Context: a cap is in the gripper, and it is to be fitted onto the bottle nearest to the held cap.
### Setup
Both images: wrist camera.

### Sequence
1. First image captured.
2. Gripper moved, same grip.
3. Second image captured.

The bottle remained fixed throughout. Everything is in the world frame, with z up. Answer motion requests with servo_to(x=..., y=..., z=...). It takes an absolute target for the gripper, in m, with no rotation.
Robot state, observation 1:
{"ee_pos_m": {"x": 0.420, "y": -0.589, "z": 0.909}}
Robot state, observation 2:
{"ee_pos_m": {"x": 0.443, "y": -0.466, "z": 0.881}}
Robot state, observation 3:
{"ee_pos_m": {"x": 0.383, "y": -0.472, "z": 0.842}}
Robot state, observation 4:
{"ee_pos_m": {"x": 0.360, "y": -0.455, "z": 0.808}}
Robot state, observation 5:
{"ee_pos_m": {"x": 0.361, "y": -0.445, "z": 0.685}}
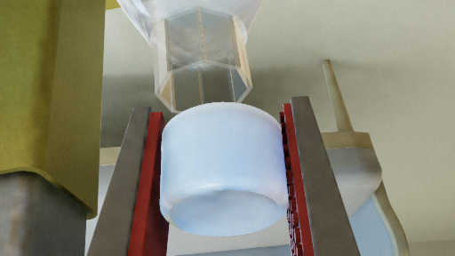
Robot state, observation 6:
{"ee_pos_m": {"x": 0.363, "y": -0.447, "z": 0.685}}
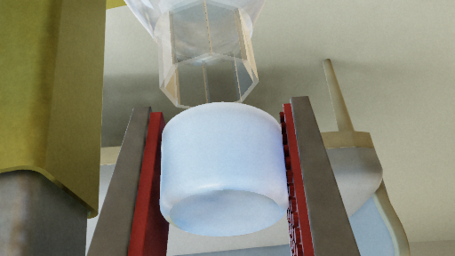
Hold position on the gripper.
servo_to(x=0.363, y=-0.447, z=0.685)
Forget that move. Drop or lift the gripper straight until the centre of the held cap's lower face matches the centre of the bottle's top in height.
servo_to(x=0.363, y=-0.447, z=0.673)
